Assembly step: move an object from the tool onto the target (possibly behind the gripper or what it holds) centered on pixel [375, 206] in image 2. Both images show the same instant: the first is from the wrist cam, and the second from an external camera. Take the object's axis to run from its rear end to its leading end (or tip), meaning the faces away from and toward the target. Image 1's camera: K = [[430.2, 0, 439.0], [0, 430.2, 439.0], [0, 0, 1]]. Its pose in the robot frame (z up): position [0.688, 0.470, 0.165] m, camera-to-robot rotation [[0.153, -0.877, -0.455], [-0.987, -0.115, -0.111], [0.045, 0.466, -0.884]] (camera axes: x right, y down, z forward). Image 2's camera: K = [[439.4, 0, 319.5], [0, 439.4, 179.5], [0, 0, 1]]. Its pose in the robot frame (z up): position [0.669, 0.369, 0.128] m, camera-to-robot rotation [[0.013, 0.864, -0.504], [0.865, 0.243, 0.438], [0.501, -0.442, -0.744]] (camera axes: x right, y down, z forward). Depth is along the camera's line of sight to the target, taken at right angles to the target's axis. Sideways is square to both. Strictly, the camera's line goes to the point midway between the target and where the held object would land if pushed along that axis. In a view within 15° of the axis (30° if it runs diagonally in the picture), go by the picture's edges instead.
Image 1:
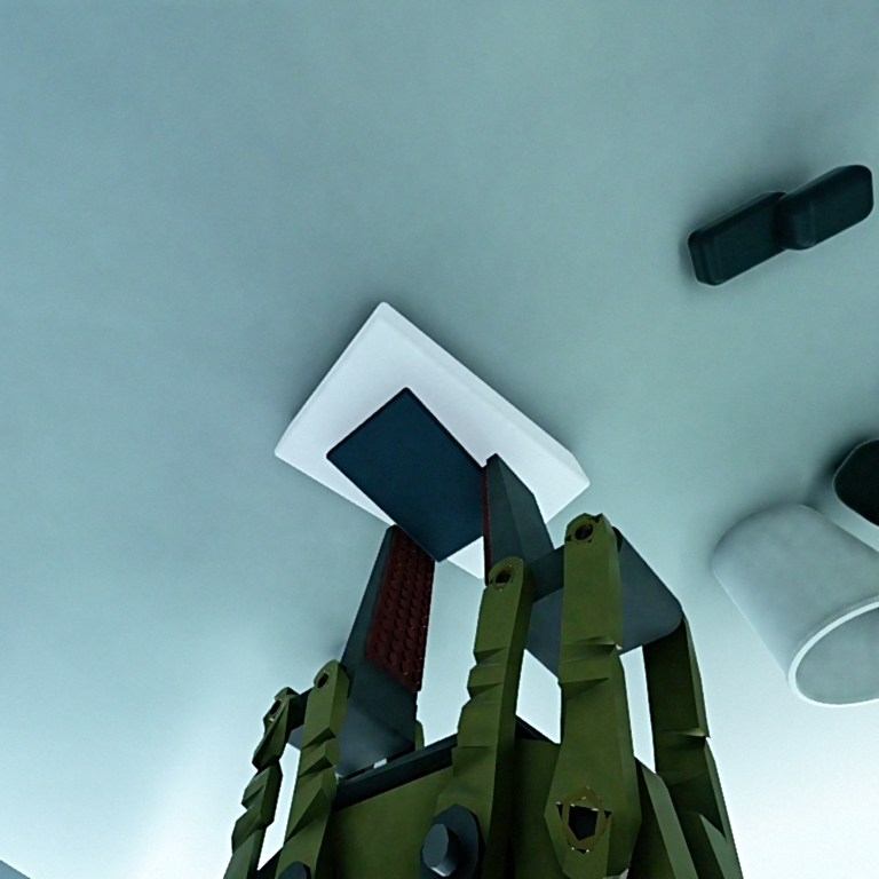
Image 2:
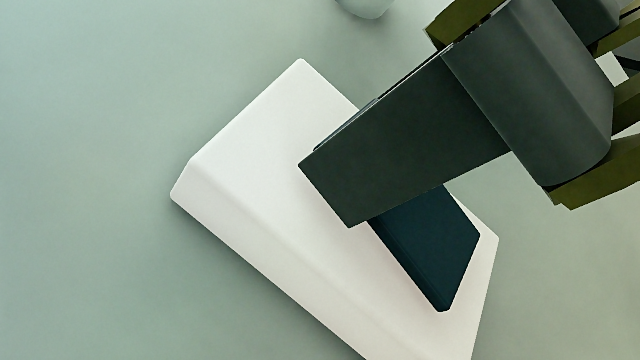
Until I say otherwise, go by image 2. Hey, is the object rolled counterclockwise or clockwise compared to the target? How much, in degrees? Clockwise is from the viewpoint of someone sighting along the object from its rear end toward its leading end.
9° clockwise
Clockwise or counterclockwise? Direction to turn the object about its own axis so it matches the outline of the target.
counterclockwise
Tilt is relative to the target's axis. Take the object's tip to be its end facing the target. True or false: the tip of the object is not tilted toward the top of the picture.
False
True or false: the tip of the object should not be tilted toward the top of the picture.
True
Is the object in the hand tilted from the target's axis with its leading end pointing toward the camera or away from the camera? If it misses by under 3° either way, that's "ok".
toward
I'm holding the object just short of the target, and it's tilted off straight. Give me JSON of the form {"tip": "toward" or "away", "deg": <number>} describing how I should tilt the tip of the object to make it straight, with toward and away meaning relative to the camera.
{"tip": "away", "deg": 6}
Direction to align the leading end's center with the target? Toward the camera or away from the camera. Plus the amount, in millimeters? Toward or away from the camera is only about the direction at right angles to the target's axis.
4 mm toward
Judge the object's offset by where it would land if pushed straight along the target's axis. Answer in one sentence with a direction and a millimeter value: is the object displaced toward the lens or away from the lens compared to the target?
It is displaced 4 mm away from the lens.
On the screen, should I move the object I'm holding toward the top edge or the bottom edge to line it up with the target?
top
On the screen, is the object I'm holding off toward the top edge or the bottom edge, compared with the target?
bottom
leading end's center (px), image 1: (425, 479)
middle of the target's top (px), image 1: (438, 470)
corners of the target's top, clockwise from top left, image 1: (377, 313), (592, 484), (480, 581), (271, 455)
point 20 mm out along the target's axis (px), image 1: (440, 501)
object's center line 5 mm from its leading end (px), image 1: (423, 486)
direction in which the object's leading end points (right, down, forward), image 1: [0.08, -0.44, 0.89]
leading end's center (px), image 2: (399, 200)
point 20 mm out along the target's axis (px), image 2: (414, 179)
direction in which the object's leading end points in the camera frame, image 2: [-0.61, 0.40, 0.68]
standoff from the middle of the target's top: 7 mm
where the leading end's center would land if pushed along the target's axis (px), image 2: (387, 208)
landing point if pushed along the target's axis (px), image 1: (424, 469)
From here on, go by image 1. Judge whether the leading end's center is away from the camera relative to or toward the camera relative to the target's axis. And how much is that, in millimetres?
1 mm toward
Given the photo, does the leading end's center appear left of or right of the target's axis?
left
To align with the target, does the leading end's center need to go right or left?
right
